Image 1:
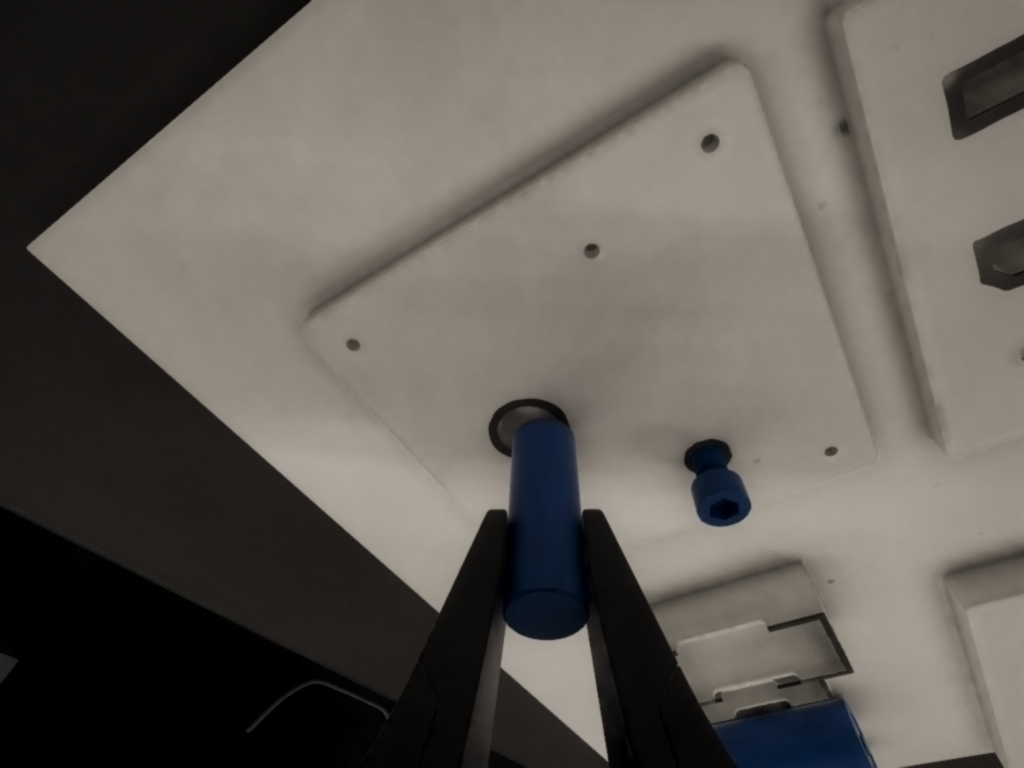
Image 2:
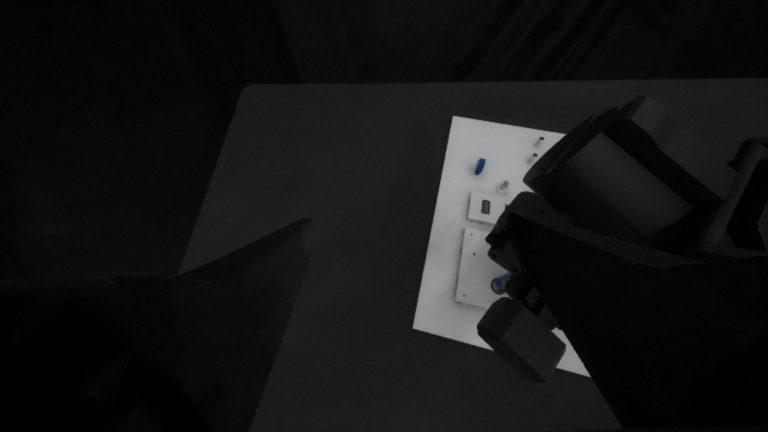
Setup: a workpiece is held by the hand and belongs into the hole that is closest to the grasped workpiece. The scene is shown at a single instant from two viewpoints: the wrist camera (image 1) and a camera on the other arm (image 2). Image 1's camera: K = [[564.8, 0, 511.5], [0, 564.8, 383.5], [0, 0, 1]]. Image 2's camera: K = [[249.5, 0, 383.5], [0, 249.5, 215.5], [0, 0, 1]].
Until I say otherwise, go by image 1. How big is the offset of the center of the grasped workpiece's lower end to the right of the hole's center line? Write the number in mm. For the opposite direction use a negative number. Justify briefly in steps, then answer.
Leading end at (543, 441), hole at (529, 431)
Gap along the axis ≈ 5.7 mm
Pushed straight in, it lands at (543, 427)
Its miss has a component of 14.8 px to the right
Scale that way ≈ 3.75 px/mm
Offset = 14.8 / 3.75 = 3.9 mm
So: 3.9

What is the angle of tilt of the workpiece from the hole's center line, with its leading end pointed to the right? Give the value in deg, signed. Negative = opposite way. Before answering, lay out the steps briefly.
Leading end at (543, 441)
30 mm back along its center line: (544, 532)
If it were straight, that would be at (543, 533)
The difference has a component of 1.0 px to the right
At about 4.67 px/mm, that's 1.0 / 4.67 = 0.2 mm
Its back end leans asin(0.2 / 30) = 0° that way
So: 0

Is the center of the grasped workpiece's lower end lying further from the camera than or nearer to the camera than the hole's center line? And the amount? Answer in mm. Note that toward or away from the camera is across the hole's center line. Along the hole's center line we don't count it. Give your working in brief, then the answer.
Image 1: leading end at (543, 441), hole at (529, 431)
Image 2: leading end at (501, 282), hole at (498, 286)
Let g be the gap along the axis, d the offset away from image 1's camera, and s the offset to the right in image 1
s ≈ 3.9 mm
In image 1 it looks 2.3 mm out along the axis: 0.65 g + 0.76 d - 0.02 s = 2.3
In image 2 it looks -3.3 mm across the axis (down is positive): 0.89 d - 0.45 s = -3.3
Solving: g = 5.7 mm, d = -1.7 mm
So: 1.7 mm nearer

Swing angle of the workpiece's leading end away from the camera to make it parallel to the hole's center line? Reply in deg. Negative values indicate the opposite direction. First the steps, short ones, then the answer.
If it were straight, the workpiece would be seen about 41° from end-on
It's seen about 40° from end-on
Its back end leans 41 - 40 = 1° nearer to the camera, so its leading end points further from the camera
So: -1

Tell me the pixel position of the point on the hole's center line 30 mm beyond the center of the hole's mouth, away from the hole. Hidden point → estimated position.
(526, 518)

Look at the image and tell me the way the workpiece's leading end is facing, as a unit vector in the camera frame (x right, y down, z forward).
[0.04, -0.56, 0.82]

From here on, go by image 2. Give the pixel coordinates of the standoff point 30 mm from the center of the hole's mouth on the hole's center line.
(508, 283)

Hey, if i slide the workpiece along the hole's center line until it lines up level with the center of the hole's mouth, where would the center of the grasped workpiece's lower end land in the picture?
(499, 283)
